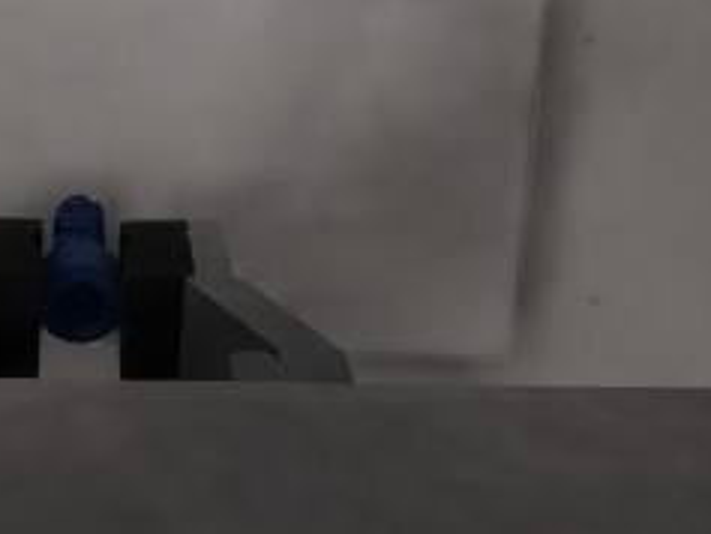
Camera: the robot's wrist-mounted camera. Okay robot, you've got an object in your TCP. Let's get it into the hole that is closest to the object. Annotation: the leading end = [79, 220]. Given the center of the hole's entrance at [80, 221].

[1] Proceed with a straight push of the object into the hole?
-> No. Swing the object's rear end 4° left and 7° toward the camera, pivoting on its leading end. Shift the object 2 mm away from the camera. Then push it straight in.
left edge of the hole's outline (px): [54, 217]
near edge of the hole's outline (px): [84, 196]
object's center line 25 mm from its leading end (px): [80, 292]
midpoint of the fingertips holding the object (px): [80, 253]
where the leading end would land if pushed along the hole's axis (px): [81, 208]
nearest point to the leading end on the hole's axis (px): [78, 232]
